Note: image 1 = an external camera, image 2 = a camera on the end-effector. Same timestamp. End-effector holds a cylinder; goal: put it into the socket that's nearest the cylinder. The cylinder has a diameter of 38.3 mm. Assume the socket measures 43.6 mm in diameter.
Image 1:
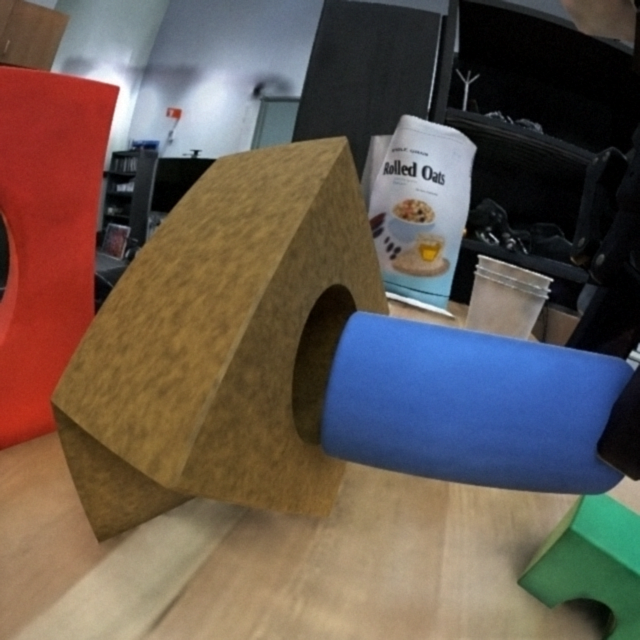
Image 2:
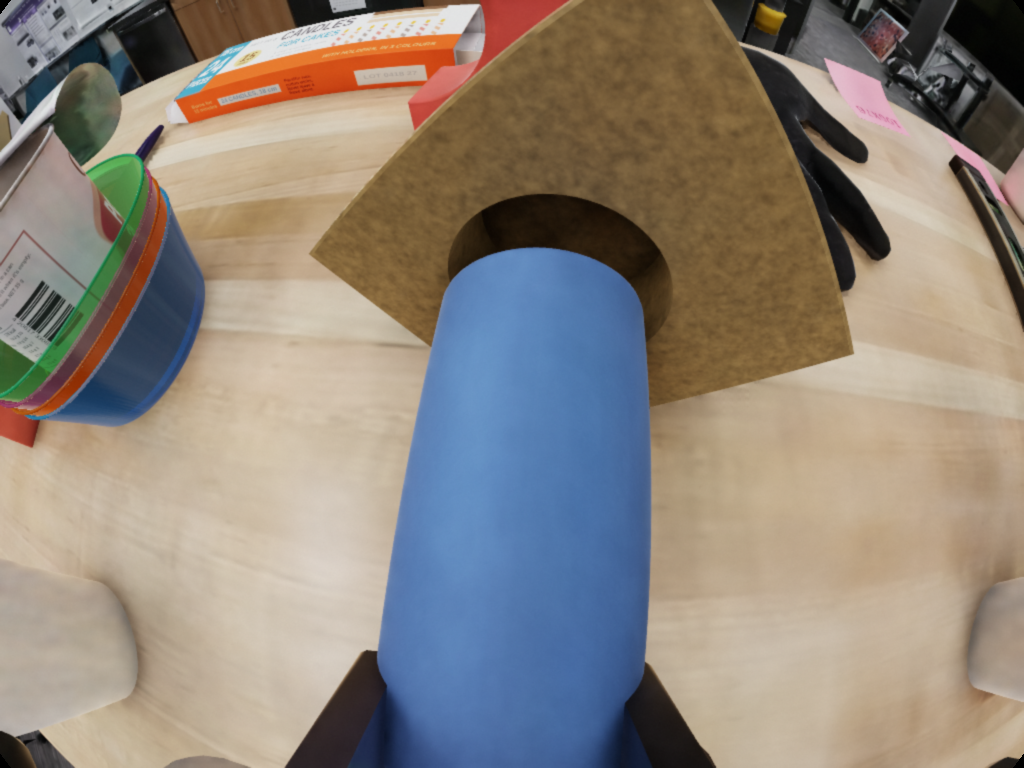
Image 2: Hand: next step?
Swing the cylinder's back end 8 degrees left and 4 degrees closer to the camera, pivoting on its leading end. Shift the cylinder 4 mm closer to the camera. Then push it straight in.
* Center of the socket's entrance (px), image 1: (332, 366)
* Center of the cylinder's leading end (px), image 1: (342, 383)
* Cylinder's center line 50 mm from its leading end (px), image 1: (527, 416)
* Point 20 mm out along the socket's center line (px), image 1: (406, 378)
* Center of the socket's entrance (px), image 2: (557, 292)
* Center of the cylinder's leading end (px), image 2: (542, 316)
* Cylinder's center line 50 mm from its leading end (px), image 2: (518, 594)
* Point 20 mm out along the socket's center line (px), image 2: (537, 377)
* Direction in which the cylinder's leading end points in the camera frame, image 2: [0.10, -0.88, 0.46]
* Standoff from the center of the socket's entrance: 4 mm
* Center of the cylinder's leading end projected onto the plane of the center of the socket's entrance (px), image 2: (545, 302)
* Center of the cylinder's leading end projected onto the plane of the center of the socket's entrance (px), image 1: (329, 381)
